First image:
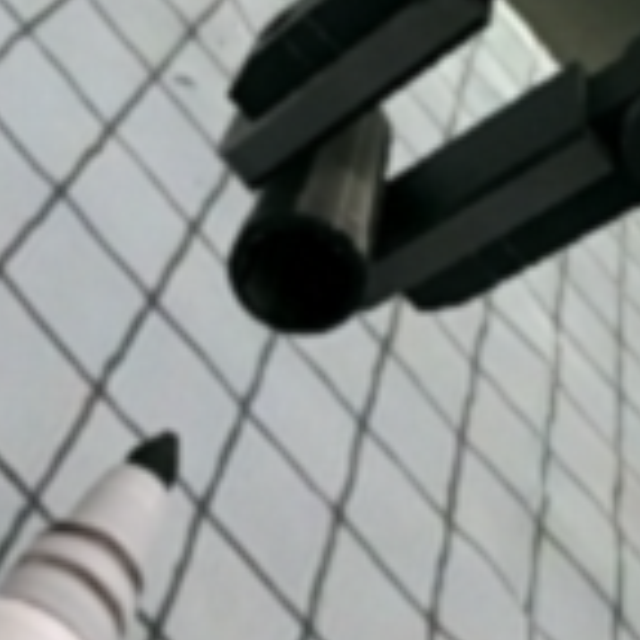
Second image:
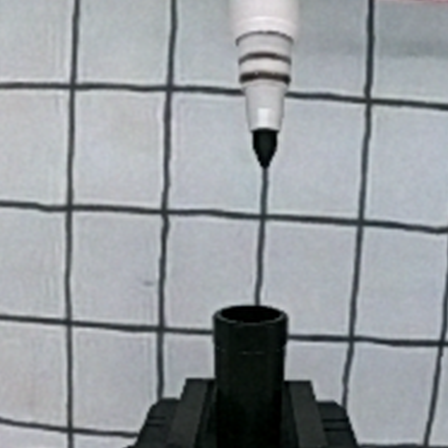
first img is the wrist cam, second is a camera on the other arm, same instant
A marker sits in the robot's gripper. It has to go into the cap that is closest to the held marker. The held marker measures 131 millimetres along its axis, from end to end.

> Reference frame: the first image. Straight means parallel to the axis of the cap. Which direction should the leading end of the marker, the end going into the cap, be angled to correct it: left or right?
left
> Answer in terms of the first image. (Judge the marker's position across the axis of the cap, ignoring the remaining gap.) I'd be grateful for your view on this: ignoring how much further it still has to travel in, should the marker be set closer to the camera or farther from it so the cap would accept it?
closer
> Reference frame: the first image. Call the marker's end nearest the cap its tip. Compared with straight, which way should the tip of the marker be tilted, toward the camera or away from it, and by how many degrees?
Away from the camera, 14°
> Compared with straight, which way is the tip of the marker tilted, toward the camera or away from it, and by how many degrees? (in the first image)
Toward the camera, 14°
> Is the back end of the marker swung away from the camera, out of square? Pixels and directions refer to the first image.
Yes
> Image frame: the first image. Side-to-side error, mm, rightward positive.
-6 mm
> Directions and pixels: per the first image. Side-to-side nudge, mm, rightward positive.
6 mm
